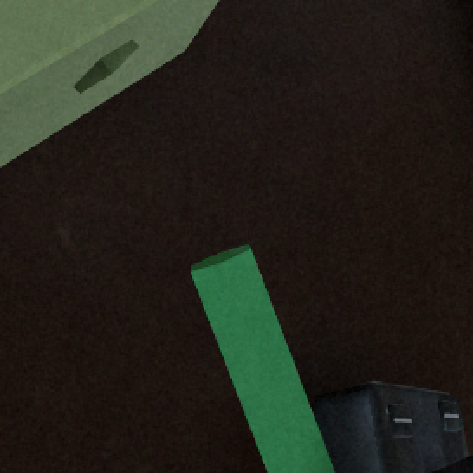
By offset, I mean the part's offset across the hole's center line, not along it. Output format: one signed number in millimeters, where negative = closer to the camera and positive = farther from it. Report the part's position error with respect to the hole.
12

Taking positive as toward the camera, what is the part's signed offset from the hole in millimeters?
-12 mm

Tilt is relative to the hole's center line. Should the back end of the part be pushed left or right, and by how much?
Right, 19°

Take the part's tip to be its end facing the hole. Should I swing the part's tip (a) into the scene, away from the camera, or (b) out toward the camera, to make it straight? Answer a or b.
a

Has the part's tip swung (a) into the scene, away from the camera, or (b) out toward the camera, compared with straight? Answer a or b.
b

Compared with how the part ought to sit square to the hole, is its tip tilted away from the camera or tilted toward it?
Toward it

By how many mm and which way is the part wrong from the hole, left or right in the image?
4 mm left
